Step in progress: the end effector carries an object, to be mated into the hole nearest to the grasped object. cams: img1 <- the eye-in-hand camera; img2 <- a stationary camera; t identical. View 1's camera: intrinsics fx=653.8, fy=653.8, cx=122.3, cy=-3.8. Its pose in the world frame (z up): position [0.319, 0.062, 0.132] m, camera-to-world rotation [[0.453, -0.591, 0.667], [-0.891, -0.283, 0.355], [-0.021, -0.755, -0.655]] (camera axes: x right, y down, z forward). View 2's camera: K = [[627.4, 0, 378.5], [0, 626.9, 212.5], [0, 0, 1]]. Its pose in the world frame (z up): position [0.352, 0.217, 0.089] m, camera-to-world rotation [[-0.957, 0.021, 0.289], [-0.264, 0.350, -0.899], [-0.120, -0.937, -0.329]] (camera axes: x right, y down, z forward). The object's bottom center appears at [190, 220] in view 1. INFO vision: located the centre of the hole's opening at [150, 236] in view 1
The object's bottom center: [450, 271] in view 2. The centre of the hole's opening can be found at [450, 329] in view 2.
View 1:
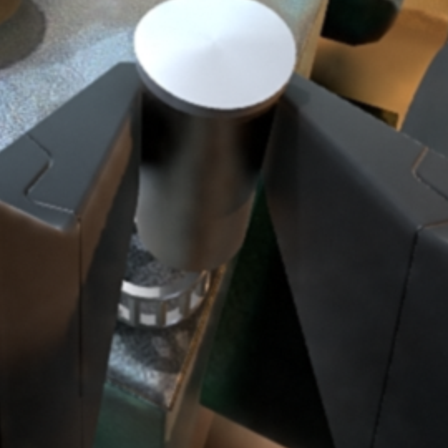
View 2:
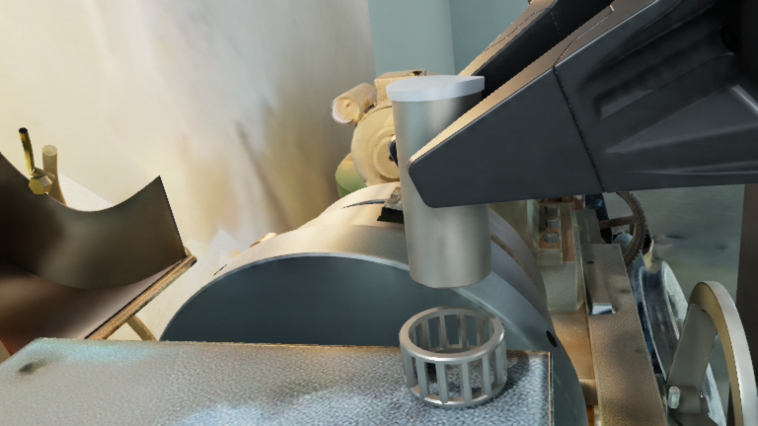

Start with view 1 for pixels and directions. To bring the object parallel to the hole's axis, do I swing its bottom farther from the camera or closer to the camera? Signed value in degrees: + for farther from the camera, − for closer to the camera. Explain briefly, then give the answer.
Bottom at [190, 220]
30 mm back along its center line: [204, 115]
If it were straight, that would be at [199, 114]
The difference has a component of 1.4 px closer to the camera
At about 5.25 px/mm, that's 1.4 / 5.25 = 0.3 mm
Its back end leans asin(0.3 / 30) = 1° that way, so its bottom points farther from the camera
=> -1

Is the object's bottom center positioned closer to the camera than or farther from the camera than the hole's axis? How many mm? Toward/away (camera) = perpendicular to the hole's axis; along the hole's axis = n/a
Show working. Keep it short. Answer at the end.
View 1: bottom at [190, 220], hole at [150, 236]
View 2: bottom at [450, 271], hole at [450, 329]
Let g be the gap along the axis, d the offset away from view 1's camera, and s the offset to the right in view 1
s ≈ 7.3 mm
In view 1 it looks 3.0 mm out along the axis: 0.48 g + 0.87 d - 0.05 s = 3.0
In view 2 it looks 13.7 mm out along the axis: 0.86 g - 0.08 d + 0.5 s = 13.7
Solving: g = 11.5 mm, d = -2.5 mm
=> 2.5 mm closer
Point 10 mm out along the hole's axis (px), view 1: [150, 208]
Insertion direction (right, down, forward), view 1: [0.02, 0.76, 0.65]
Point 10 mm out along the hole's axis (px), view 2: [447, 292]
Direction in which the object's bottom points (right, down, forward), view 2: [0.11, 0.94, 0.31]
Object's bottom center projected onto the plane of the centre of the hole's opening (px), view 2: [454, 313]
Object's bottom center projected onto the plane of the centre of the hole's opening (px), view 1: [187, 251]

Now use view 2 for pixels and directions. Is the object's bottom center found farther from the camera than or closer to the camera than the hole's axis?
Farther

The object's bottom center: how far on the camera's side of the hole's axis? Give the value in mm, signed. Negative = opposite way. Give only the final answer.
-7.6
